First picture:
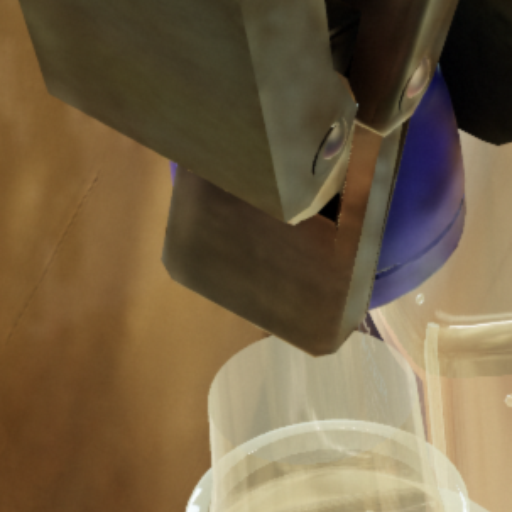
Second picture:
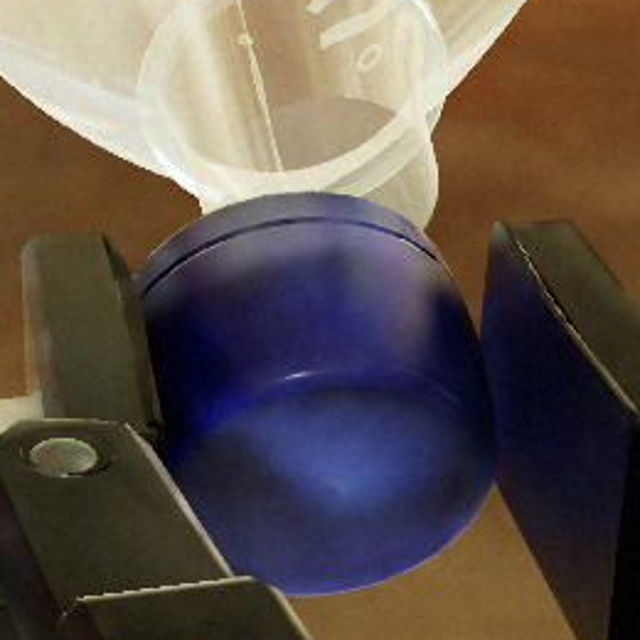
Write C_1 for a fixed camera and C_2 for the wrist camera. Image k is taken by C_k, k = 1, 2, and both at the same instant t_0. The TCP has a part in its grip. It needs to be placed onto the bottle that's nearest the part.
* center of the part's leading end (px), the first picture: [329, 235]
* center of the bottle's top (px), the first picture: [312, 394]
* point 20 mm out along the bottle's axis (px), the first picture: [296, 253]
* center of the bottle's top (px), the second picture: [321, 195]
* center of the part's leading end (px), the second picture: [282, 313]
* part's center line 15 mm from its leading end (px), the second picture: [310, 435]
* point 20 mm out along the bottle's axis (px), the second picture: [357, 328]
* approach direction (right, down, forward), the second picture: [-0.01, -0.62, 0.78]
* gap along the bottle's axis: 17.8 mm
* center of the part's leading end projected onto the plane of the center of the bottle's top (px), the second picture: [256, 196]
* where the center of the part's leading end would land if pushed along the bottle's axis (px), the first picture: [342, 360]

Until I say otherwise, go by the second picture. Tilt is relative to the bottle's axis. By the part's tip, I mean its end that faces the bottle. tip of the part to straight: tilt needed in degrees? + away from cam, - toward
+4°

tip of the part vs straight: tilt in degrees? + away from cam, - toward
-4°
